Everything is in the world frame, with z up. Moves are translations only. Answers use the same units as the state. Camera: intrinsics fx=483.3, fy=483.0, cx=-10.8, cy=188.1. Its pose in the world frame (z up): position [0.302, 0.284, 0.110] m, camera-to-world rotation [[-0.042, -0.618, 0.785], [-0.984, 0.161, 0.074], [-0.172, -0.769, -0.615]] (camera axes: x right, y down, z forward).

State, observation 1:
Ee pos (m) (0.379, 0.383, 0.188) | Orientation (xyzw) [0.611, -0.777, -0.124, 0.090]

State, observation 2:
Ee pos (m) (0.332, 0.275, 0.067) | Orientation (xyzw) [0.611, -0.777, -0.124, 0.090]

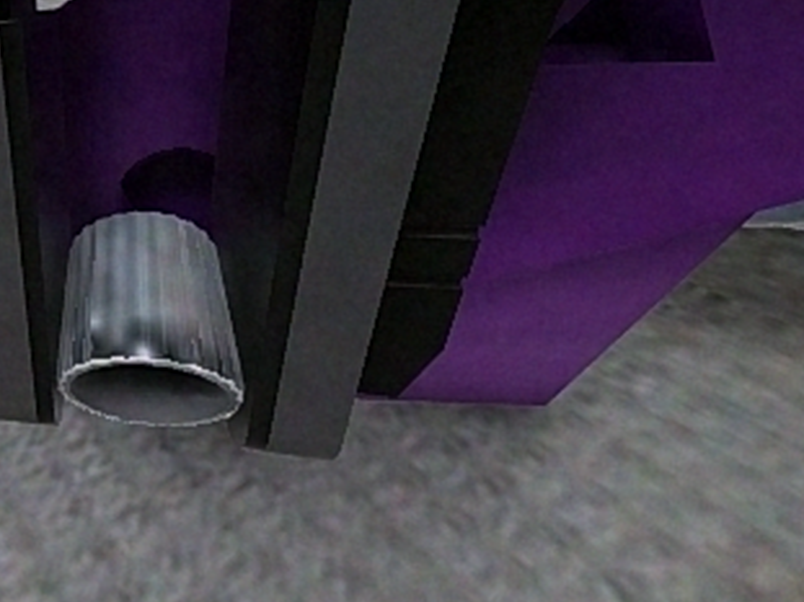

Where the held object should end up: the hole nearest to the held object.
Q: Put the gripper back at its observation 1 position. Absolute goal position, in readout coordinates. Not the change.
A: (0.379, 0.383, 0.188)

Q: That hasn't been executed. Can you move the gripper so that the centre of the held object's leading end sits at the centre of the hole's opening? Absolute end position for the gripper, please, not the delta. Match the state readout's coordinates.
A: (0.345, 0.266, 0.060)
